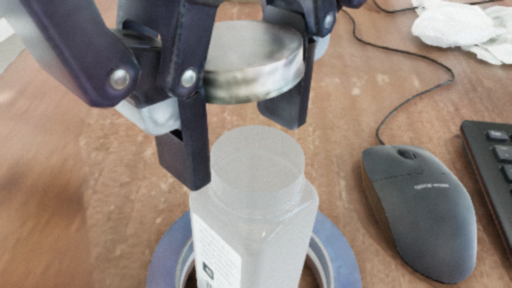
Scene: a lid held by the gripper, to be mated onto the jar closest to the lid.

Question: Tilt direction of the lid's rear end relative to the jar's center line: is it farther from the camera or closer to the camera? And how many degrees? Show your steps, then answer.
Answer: Leading end at (237, 71)
10 mm back along its center line: (234, 43)
If it were straight, that would be at (237, 44)
The difference has a component of 1.8 px farther from the camera
At about 1.52 px/mm, that's 1.8 / 1.52 = 1.2 mm
Its rear end leans asin(1.2 / 10) = 7° that way, so its leading end points closer to the camera
=> farther, 7 degrees
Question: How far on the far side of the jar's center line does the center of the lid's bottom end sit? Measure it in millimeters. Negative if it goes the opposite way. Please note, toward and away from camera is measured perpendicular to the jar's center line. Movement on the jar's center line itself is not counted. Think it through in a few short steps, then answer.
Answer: Leading end at (237, 71), jar at (257, 155)
Gap along the axis ≈ 32.2 mm
Pushed straight on, it lands at (235, 142)
Its miss has a component of 12.5 px farther from the camera
Scale that way ≈ 1.77 px/mm
Offset = 12.5 / 1.77 = 7.1 mm
=> 7.1
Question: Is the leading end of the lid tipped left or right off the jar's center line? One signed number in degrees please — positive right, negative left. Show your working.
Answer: Leading end at (237, 71)
10 mm back along its center line: (234, 43)
If it were straight, that would be at (237, 44)
The difference has a component of 3.6 px left
At about 3.12 px/mm, that's 3.6 / 3.12 = 1.2 mm
Its rear end leans asin(1.2 / 10) = 7° that way, so its leading end points right
=> 7
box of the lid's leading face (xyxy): [170, 46, 304, 105]
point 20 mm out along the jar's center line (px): (261, 114)
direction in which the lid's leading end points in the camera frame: [0.06, 0.81, 0.58]
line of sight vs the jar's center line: 46 degrees
